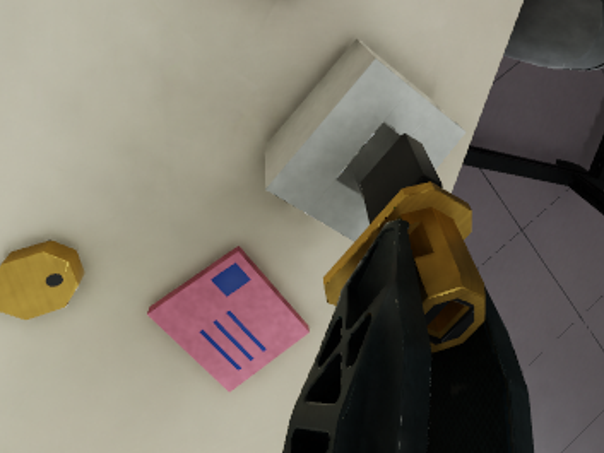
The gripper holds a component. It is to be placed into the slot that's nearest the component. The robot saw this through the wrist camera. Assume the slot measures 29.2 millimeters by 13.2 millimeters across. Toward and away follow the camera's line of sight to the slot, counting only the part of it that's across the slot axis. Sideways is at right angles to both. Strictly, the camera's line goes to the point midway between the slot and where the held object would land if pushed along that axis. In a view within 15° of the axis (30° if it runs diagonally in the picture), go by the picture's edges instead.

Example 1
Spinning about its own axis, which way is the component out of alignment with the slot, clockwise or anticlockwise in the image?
It's out anticlockwise.
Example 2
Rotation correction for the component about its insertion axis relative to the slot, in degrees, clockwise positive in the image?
+4
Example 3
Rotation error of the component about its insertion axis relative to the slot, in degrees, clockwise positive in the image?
-4
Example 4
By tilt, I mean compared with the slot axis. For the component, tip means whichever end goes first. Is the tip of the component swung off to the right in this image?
Yes.
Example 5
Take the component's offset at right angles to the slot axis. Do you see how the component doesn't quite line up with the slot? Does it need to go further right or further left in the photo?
It needs to go further left.
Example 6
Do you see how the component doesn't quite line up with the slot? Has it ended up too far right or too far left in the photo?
It's ended up too far right.
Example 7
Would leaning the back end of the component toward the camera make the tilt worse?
No
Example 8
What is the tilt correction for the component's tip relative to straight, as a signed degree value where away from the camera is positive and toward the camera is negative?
+6°
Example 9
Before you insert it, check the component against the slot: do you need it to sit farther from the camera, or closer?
Farther
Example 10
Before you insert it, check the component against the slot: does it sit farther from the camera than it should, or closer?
Closer
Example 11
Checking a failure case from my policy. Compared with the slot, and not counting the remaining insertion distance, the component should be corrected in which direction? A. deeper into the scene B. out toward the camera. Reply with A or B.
A
